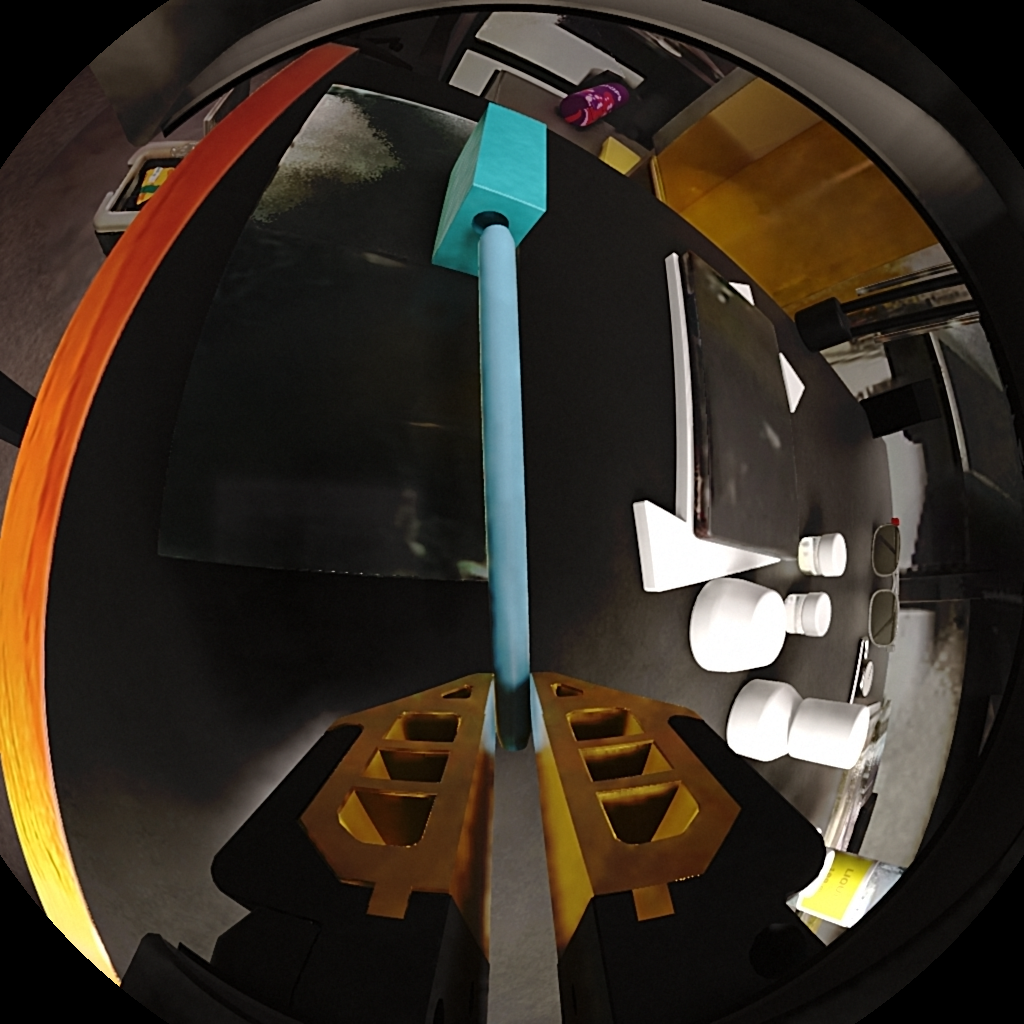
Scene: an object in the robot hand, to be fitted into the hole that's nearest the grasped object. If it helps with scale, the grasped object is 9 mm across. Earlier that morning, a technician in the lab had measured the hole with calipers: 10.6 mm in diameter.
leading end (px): [496, 233]
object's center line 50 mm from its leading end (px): [501, 413]
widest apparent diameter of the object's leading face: 30 px
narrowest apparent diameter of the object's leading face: 18 px
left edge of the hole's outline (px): [471, 222]
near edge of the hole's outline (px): [491, 210]
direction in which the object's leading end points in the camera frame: [-0.04, -1.00, 0.05]
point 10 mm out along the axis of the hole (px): [487, 247]
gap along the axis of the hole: 9.8 mm
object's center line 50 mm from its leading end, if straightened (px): [480, 405]
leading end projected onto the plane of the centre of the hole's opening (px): [498, 209]
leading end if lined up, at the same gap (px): [487, 247]

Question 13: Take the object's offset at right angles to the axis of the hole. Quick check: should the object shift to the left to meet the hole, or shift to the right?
It should shift to the left.

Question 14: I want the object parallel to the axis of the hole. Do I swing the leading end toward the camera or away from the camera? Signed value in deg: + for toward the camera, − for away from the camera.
-5

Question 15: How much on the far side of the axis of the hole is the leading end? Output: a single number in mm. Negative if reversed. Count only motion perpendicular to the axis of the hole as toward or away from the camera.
-5.8

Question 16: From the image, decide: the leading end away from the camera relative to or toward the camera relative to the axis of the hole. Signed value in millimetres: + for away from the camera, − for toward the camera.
-5.8
